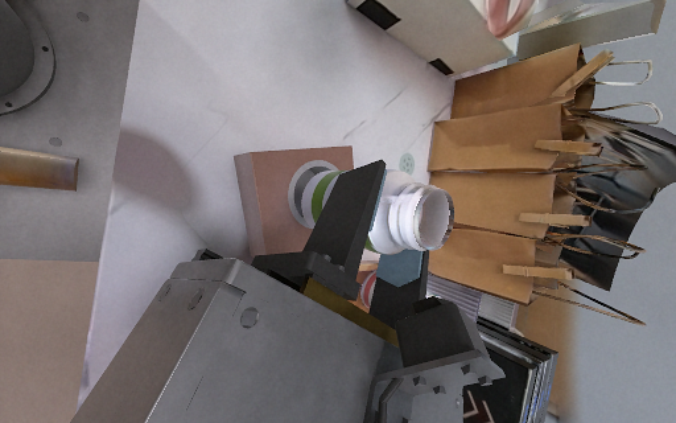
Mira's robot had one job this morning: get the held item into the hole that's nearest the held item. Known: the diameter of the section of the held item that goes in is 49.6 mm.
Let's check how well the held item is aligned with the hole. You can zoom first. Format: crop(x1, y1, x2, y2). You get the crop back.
crop(230, 50, 470, 290)
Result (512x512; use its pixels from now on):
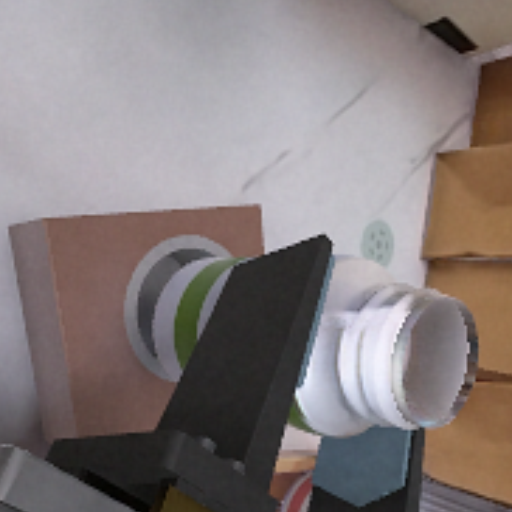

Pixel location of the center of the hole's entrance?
(192, 310)

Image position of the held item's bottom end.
(207, 325)

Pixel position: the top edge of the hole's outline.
(200, 249)

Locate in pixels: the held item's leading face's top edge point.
(216, 261)

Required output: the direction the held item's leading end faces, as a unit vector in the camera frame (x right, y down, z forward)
[-0.59, -0.12, 0.80]

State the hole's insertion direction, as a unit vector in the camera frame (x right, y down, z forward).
[-0.60, -0.12, 0.79]

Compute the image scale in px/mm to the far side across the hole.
2.0

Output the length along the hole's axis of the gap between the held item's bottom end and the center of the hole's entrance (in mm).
25 mm

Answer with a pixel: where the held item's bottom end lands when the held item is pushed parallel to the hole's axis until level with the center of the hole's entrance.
(173, 319)

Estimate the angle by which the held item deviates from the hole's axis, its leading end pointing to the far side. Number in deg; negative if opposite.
+1

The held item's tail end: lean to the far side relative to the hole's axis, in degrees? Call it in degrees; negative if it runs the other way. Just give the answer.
-1

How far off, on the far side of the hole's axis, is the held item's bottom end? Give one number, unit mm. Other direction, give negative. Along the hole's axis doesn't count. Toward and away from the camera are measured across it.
-9

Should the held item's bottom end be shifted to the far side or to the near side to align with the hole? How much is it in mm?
far side, 9 mm
